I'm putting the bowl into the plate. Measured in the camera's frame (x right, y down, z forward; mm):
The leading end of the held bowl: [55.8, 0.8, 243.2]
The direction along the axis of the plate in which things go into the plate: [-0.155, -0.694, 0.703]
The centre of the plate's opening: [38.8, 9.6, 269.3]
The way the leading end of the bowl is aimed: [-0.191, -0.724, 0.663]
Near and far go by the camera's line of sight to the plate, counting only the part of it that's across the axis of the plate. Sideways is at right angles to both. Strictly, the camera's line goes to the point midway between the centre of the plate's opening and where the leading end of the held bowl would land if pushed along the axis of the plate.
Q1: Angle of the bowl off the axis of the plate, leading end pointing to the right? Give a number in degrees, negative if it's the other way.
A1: -1

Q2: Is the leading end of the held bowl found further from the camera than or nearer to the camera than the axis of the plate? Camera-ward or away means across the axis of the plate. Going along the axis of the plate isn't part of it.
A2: nearer

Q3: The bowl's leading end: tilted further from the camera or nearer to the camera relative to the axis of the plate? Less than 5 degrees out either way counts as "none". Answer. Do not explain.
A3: none

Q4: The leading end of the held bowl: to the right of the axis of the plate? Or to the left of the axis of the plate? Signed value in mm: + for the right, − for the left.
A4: +23.0
